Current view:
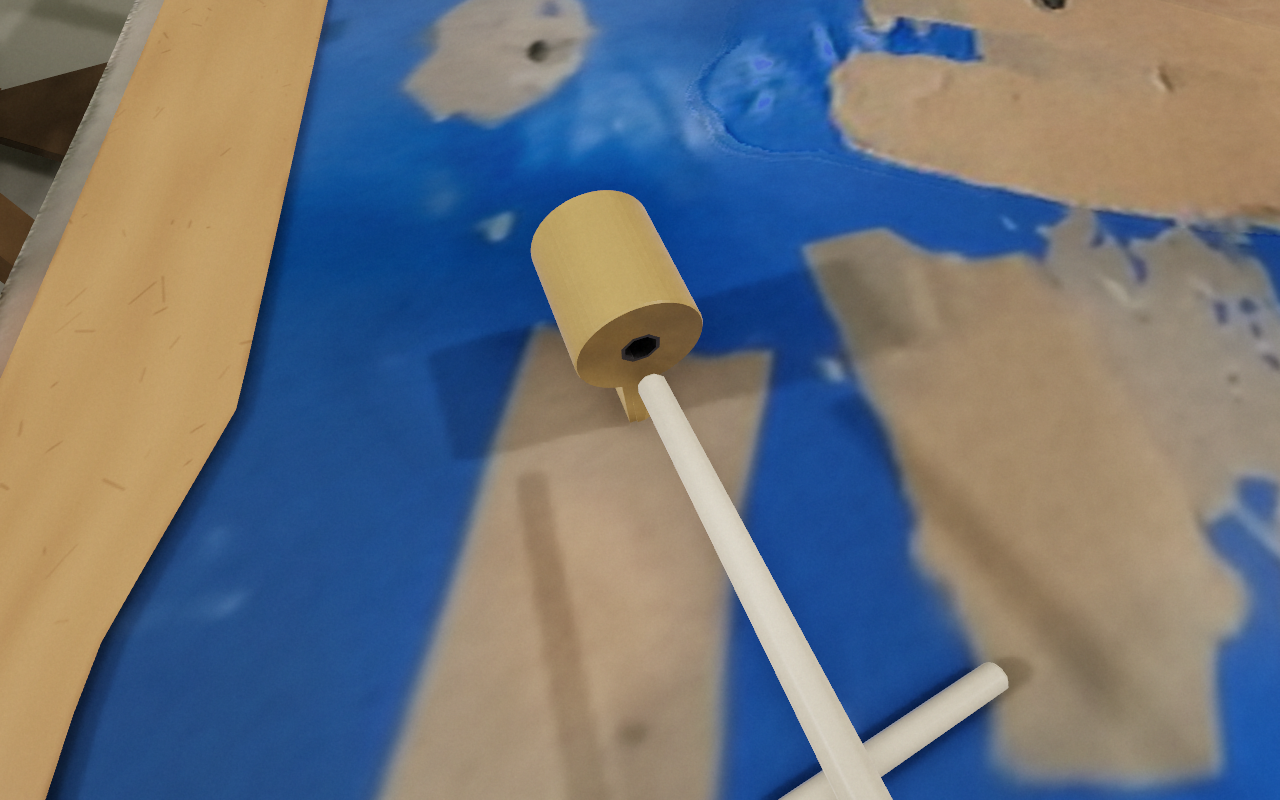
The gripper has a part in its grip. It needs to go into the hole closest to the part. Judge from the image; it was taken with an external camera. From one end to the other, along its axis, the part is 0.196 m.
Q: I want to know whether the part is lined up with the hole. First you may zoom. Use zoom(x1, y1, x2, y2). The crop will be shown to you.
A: zoom(540, 300, 750, 510)
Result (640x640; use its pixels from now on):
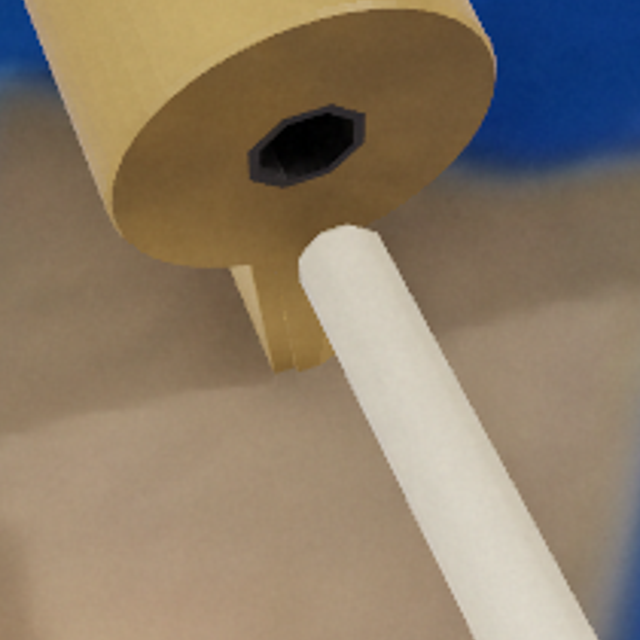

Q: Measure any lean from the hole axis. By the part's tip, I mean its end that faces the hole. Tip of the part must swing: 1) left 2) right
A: 2

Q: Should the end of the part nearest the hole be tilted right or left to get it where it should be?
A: right

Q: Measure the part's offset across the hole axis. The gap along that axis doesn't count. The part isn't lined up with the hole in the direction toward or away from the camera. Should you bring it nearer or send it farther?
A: Farther

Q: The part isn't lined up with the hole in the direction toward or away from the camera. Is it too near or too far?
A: Too near

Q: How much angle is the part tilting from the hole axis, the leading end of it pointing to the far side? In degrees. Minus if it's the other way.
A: +8.0

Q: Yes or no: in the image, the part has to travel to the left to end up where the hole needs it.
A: No

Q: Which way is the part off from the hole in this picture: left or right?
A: left

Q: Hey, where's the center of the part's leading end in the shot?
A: (333, 247)

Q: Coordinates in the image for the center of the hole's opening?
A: (306, 147)

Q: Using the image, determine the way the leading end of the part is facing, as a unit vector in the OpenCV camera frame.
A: [-0.36, -0.74, 0.57]

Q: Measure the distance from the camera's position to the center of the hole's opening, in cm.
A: 14.7 cm

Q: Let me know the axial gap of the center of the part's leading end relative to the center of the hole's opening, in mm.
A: 9.6

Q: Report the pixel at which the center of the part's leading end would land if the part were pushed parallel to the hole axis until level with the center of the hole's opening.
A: (287, 144)

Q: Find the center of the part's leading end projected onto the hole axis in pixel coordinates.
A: (353, 249)

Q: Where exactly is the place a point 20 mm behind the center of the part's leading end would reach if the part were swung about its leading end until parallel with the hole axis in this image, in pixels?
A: (441, 485)

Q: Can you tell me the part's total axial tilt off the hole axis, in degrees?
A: 8.3
